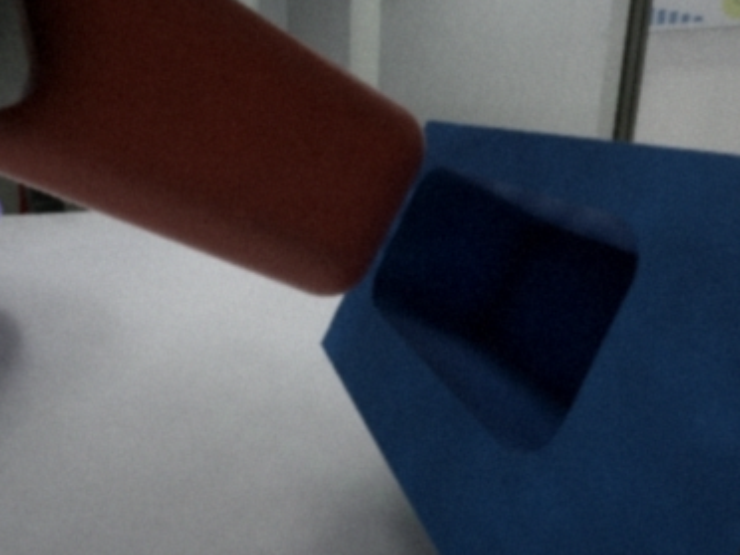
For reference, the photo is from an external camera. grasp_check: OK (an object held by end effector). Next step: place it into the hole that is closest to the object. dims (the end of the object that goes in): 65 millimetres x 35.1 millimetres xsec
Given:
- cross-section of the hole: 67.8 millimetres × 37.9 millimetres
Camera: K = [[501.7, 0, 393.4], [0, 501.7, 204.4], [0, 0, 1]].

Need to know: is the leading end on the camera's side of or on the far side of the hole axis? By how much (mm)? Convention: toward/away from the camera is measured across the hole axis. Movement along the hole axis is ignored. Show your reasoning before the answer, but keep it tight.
Leading end at (345, 196), hole at (465, 272)
Gap along the axis ≈ 20.1 mm
Pushed straight in, it lands at (418, 229)
Its miss has a component of 59.2 px away from the camera
Scale that way ≈ 2.53 px/mm
Offset = 59.2 / 2.53 = 23.4 mm
So: far side, 23.4 mm
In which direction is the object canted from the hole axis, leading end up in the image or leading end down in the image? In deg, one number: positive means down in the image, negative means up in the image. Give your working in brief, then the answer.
Leading end at (345, 196)
50 mm back along its center line: (105, 73)
If it were straight, that would be at (100, 84)
The difference has a component of 12.1 px up in the image
At about 5.73 px/mm, that's 12.1 / 5.73 = 2.1 mm
Its tail end leans asin(2.1 / 50) = 2° that way, so its leading end points down in the image
So: 2
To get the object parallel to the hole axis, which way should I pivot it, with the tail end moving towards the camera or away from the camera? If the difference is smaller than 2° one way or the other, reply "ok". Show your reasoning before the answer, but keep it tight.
If it were straight, the object would be seen about 70° from end-on
It's seen about 69° from end-on
Its tail end leans 70 - 69 = 1° towards the camera, so its leading end points away from the camera
So: ok
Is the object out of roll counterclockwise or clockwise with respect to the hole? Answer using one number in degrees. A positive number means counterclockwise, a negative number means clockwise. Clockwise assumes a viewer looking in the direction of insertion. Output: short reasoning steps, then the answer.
Across its leading end, its midline runs from (316, 254) to (374, 138)
Matched to the hole, that would run from (315, 253) to (375, 139)
So it's rolled about 2° counterclockwise
So: 2
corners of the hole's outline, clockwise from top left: (429, 161), (659, 226), (533, 483), (364, 296)
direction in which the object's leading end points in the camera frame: [0.79, 0.42, 0.44]
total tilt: 2°
